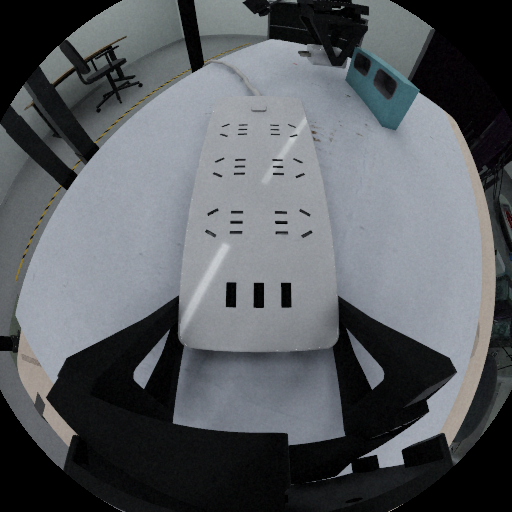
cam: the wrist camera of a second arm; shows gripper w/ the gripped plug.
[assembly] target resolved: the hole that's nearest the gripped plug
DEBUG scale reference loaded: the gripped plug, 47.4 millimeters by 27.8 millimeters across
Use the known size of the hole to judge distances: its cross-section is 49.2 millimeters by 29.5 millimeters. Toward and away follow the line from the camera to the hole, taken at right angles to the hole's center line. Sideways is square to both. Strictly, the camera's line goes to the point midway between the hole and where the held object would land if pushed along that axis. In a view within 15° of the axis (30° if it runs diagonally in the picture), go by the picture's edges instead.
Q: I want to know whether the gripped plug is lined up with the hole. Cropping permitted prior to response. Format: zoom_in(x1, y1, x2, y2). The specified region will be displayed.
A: zoom_in(280, 10, 410, 140)
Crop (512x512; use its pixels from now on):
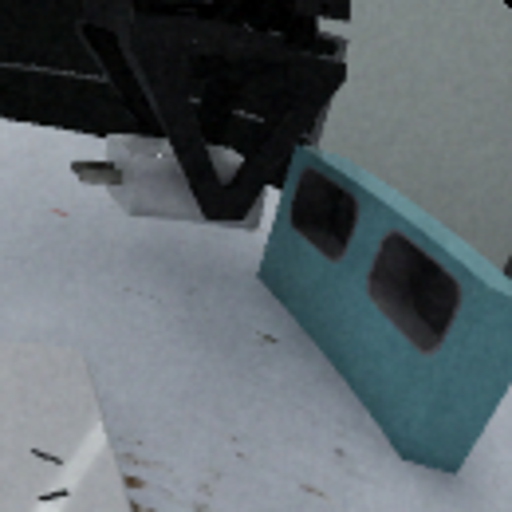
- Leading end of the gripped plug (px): [244, 189]

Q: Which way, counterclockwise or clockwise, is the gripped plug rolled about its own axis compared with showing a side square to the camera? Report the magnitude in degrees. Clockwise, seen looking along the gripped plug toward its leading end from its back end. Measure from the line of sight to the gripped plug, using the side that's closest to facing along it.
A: Clockwise, 14°
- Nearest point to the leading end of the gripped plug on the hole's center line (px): [249, 193]
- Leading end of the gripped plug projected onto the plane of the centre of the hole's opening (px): [315, 208]
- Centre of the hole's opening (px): [321, 212]
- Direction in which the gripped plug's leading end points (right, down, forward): [1.00, -0.05, -0.07]

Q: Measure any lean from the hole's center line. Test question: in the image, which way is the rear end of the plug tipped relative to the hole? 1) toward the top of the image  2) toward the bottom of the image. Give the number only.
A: 2

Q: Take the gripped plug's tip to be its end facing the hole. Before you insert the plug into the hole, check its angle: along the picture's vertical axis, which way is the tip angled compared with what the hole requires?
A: Up

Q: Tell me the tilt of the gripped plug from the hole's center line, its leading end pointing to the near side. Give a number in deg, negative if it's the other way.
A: 3

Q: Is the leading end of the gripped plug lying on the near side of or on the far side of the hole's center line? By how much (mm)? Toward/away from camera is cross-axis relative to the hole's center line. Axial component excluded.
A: Unclear from this view: somewhere between 1 mm to the near side and 13 mm to the far side. A closer look or another angle would help.
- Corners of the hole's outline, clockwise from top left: [304, 164], [360, 203], [337, 266], [287, 221]
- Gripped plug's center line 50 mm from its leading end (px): [114, 172]
